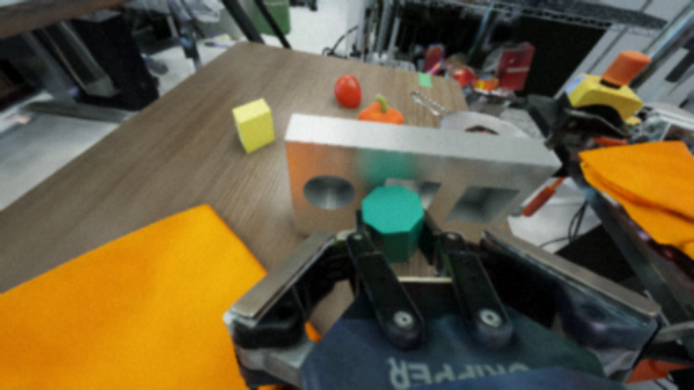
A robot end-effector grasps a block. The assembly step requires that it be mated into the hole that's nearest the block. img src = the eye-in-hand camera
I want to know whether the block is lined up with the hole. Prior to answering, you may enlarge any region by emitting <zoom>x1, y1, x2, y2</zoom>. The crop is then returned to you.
<zoom>340, 150, 500, 310</zoom>
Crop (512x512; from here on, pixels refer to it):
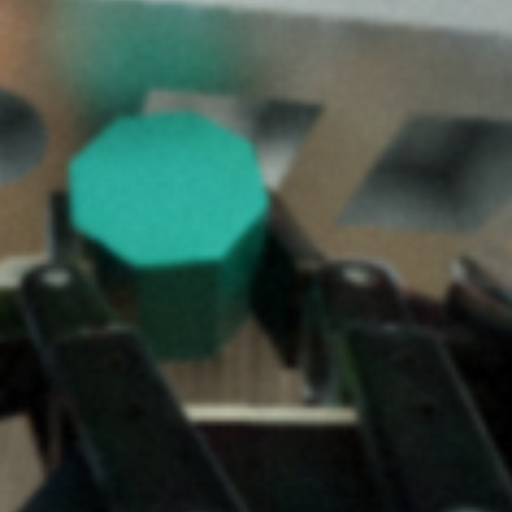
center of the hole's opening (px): (209, 159)
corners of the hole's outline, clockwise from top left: (149, 88), (325, 104), (259, 218), (111, 206)
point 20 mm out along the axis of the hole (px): (222, 232)
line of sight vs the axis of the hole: 51 degrees
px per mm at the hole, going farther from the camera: 2.7
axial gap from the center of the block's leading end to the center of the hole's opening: 0.23 cm
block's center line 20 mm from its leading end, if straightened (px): (165, 247)
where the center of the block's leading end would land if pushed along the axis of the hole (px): (156, 165)
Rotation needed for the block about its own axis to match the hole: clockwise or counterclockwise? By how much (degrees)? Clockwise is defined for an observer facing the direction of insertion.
16 degrees clockwise
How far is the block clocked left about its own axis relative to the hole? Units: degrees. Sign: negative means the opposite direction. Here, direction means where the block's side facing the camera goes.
+16
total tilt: 1 degree
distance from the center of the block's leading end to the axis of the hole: 1.21 cm
